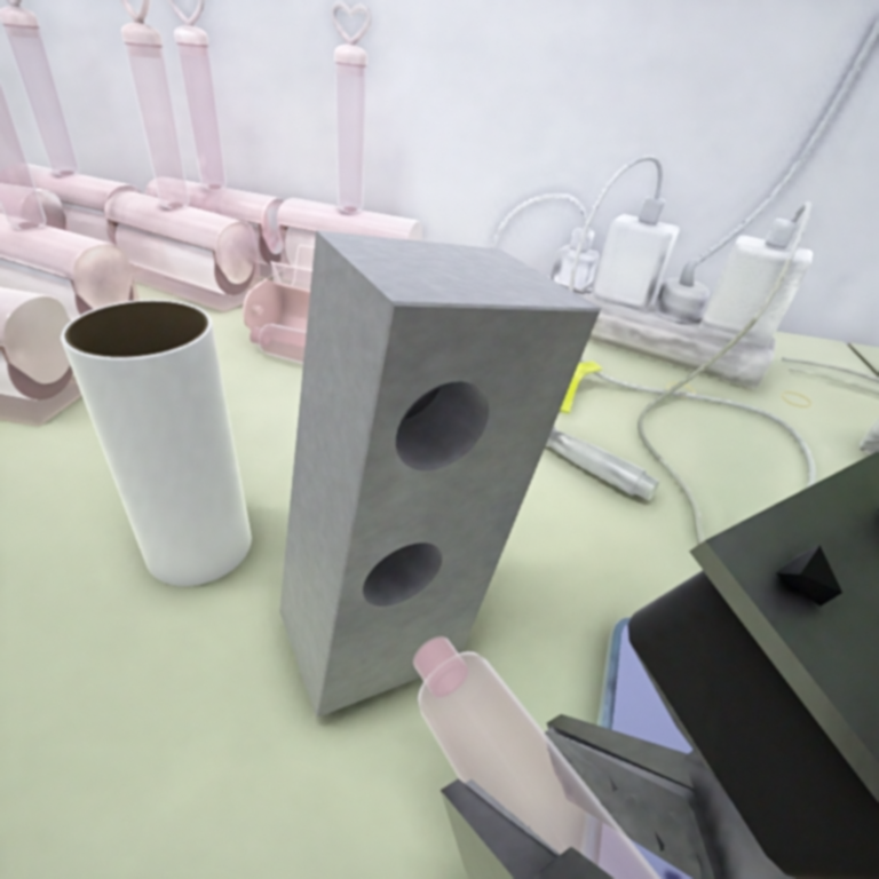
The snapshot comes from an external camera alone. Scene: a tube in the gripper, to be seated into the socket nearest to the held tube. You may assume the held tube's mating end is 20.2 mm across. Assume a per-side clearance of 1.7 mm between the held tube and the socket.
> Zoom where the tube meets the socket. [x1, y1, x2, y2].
[110, 349, 640, 879]
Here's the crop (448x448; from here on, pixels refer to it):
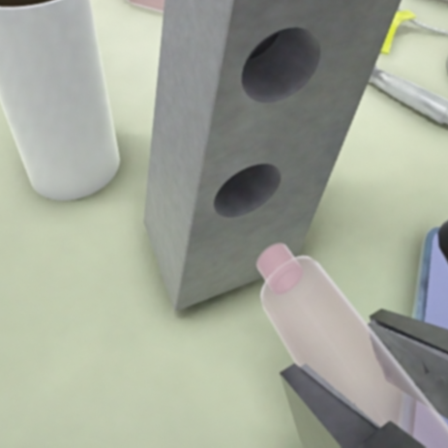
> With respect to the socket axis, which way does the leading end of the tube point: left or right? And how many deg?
left, 5 degrees
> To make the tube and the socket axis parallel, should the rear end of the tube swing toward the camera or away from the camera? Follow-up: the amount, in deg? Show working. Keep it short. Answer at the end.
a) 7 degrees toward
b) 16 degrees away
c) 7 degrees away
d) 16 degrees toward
Leading end at (271, 256)
30 mm back along its center line: (330, 341)
If it were straight, that would be at (325, 351)
The difference has a component of 3.9 px toward the camera
At about 1.04 px/mm, that's 3.9 / 1.04 = 3.8 mm
Its rear end leans asin(3.8 / 30) = 7° that way, so its leading end points away from the camera
Final answer: c
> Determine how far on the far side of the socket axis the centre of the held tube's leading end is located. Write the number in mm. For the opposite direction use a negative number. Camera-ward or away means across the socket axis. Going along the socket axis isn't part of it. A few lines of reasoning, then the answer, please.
Leading end at (271, 256), socket at (248, 191)
Gap along the axis ≈ 17.3 mm
Pushed straight in, it lands at (247, 213)
Its miss has a component of 18.4 px away from the camera
Scale that way ≈ 1.64 px/mm
Offset = 18.4 / 1.64 = 11.2 mm
Final answer: 11.2
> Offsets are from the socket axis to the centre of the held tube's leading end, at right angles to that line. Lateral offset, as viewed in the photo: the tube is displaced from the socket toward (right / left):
Left
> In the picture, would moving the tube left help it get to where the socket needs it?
No
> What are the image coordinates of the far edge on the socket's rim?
(257, 208)
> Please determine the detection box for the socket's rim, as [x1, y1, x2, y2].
[213, 163, 280, 217]
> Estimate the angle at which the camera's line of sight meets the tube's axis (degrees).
58 degrees
